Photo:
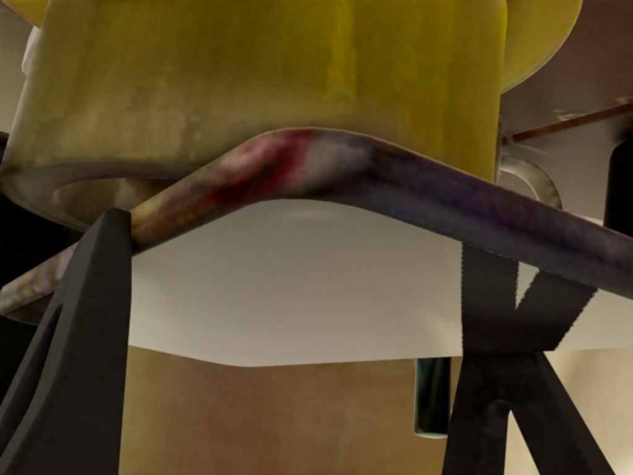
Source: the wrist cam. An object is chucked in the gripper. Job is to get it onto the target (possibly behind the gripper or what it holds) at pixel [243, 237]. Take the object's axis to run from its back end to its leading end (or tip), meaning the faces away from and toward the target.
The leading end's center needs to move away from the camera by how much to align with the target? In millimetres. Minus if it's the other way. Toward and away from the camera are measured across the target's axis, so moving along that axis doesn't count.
-5.7

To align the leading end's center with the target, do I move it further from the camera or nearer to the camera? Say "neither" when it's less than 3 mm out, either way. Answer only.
Nearer

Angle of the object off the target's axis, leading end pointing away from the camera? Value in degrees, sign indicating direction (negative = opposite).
5

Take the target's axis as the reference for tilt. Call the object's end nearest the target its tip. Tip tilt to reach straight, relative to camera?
5° toward the camera.

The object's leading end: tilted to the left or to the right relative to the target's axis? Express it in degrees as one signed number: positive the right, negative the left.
0

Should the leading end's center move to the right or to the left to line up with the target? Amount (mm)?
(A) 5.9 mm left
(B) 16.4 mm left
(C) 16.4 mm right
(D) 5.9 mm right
A

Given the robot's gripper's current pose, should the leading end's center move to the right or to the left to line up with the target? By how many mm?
5.9 mm left

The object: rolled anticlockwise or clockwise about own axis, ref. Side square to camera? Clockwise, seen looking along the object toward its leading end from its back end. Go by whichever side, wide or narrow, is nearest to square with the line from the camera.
Clockwise

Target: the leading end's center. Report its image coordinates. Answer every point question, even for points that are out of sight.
x=263, y=287

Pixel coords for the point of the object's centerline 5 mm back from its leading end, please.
x=259, y=310

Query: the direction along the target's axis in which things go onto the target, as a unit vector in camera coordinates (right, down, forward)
[0.15, -0.97, 0.20]

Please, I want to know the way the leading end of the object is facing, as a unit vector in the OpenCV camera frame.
[0.14, -0.95, 0.29]

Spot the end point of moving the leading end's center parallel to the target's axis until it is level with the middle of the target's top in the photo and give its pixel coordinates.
x=270, y=247

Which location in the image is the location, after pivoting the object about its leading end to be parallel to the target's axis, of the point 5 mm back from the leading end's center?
x=259, y=311
